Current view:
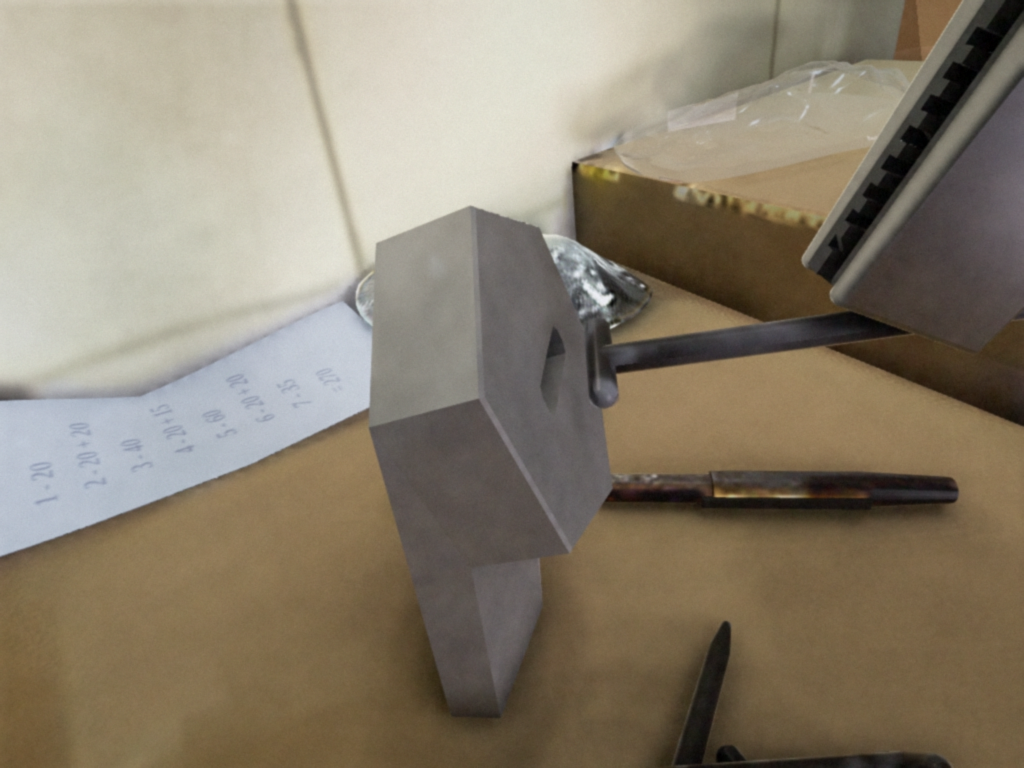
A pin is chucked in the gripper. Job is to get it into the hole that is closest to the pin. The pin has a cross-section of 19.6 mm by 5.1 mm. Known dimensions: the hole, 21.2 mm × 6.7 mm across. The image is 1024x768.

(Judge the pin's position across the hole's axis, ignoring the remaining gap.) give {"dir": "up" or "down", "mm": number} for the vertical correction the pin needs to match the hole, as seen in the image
{"dir": "up", "mm": 1}

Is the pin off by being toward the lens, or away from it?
Toward the lens, 3 mm.

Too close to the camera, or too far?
Too close.

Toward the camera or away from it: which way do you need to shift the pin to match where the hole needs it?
Away

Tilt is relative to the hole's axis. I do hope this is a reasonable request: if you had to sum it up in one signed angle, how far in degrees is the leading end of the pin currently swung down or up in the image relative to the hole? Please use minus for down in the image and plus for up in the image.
+7°

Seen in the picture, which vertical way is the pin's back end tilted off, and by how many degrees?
Down, 7°

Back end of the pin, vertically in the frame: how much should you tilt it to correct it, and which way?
7°, up

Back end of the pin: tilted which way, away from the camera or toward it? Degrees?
Away from the camera, 12°
